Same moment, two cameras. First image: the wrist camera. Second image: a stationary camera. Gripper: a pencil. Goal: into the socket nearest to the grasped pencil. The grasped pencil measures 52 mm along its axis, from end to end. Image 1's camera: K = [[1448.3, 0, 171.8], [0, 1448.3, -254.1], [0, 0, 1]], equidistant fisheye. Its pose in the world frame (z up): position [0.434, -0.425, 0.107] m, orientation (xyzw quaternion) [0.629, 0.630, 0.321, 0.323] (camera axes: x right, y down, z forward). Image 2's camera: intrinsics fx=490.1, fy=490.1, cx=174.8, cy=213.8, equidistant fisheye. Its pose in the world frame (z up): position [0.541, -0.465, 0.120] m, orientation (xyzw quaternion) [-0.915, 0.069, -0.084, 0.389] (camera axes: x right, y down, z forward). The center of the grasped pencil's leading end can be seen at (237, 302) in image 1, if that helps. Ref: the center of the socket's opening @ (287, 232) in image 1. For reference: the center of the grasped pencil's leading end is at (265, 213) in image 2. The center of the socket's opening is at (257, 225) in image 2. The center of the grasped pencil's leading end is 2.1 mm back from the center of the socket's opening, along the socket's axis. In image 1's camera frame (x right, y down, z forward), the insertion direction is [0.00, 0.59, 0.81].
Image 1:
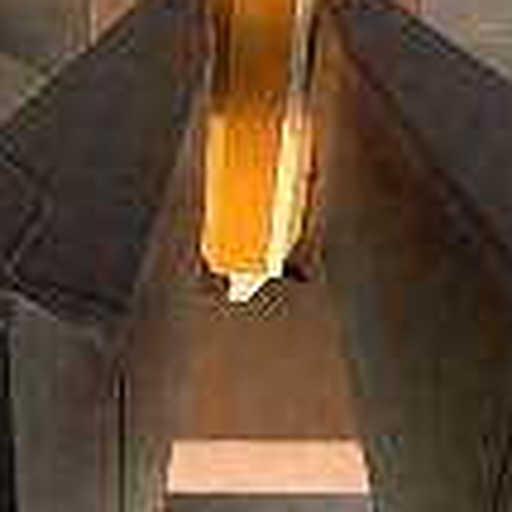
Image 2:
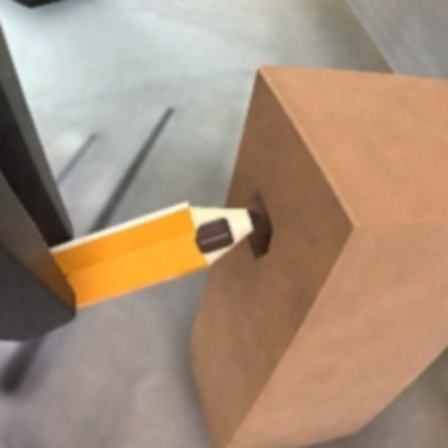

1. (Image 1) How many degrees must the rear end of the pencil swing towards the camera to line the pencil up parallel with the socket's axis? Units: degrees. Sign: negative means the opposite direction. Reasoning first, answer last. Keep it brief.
If it were straight, the pencil would be seen about 14° from end-on
It's seen about 37° from end-on
Its rear end leans 37 - 14 = 23° farther from the camera, so its leading end points closer to the camera
So: +23
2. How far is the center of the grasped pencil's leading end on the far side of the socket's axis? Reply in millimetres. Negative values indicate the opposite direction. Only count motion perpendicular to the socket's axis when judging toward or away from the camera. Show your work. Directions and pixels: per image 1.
Image 1: leading end at (237, 302), socket at (287, 232)
Image 2: leading end at (265, 213), socket at (257, 225)
Let g be the gap along the axis, d the offset away from image 1's camera, and s the offset to the right in image 1
s ≈ -3.2 mm
In image 1 it looks -7.6 mm out along the axis: 0.29 g + 0.96 d + 0.04 s = -7.6
In image 2 it looks -1.3 mm out along the axis: 0.93 g + 0.32 d + 0.19 s = -1.3
Solving: g = 2.2 mm, d = -8.4 mm
So: -8.4
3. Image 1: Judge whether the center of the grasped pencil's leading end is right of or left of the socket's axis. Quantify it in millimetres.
3.2 mm left
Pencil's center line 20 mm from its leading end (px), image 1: (250, 161)
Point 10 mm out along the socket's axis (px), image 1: (295, 201)
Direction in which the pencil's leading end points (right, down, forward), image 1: [-0.02, 0.85, 0.52]
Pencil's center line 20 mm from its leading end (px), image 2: (134, 258)
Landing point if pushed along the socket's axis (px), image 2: (279, 213)
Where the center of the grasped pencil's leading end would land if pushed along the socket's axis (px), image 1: (236, 308)
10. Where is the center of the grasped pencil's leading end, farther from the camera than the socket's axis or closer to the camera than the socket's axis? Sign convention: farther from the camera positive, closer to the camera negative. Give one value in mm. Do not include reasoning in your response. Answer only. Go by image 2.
-9.0
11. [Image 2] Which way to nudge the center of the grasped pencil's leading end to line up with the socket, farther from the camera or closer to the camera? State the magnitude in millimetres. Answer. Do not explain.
9.0 mm farther
